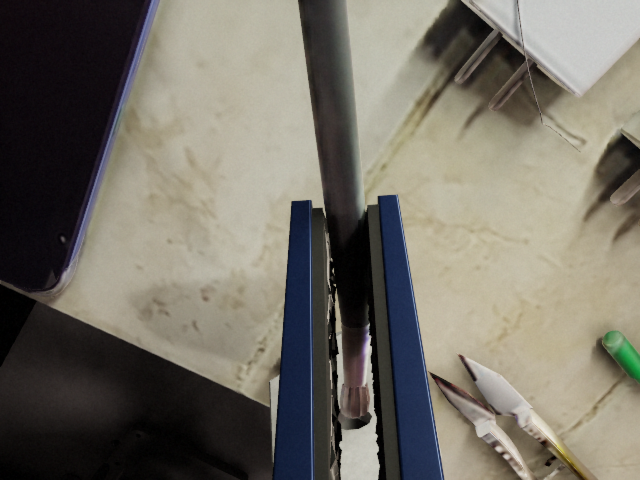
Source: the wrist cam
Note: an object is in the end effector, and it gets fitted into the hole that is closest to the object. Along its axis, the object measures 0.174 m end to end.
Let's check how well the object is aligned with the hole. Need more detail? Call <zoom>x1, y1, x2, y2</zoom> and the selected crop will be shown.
<zoom>280, 340, 410, 470</zoom>
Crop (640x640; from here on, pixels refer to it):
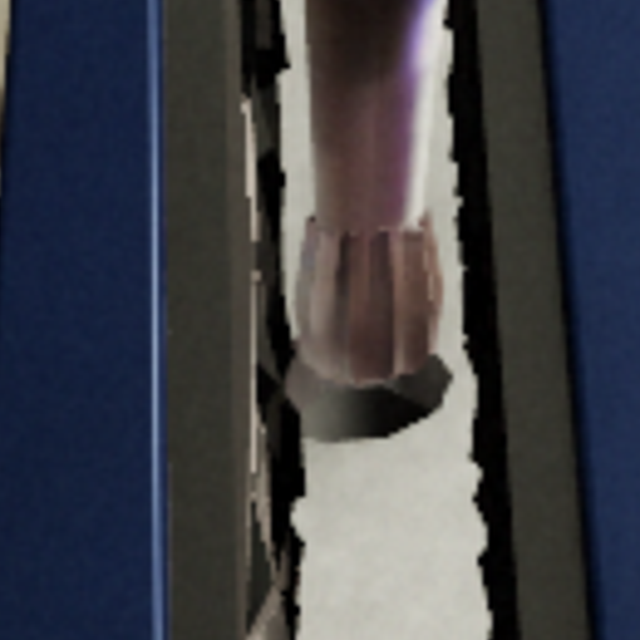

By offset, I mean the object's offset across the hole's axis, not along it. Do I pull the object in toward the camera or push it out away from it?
Push it out away from the camera, 2.0 mm.

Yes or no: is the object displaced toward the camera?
Yes

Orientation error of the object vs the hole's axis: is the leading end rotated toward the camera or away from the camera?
toward

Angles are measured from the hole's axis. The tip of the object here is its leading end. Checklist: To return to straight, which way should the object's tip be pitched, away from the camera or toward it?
The tip should be pitched 10° away from the camera.

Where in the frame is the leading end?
(370, 371)

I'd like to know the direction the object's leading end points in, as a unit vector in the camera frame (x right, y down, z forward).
[0.07, 0.70, 0.71]

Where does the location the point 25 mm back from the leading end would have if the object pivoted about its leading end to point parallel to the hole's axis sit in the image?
(351, 210)

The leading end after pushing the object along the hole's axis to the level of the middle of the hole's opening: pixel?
(375, 411)
